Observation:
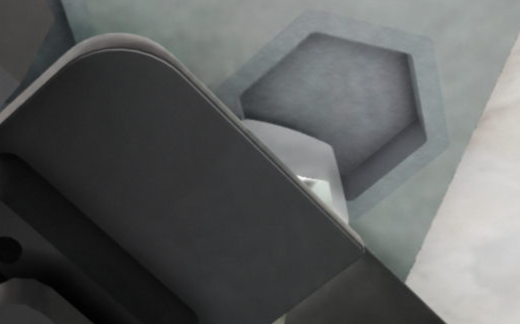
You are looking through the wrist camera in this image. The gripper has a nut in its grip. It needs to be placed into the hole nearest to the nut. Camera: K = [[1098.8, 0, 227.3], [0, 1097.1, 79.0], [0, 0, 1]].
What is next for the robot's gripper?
Tilt the nut's tail end 10° right and 2° away from the camera, pivoting on its leading end. Shift the nut 12.2 mm right and 7.6 mm toward the camera. Then push it straight in.
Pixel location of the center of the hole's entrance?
(333, 120)
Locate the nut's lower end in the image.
(266, 187)
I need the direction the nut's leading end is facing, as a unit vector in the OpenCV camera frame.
[0.13, -0.48, 0.87]
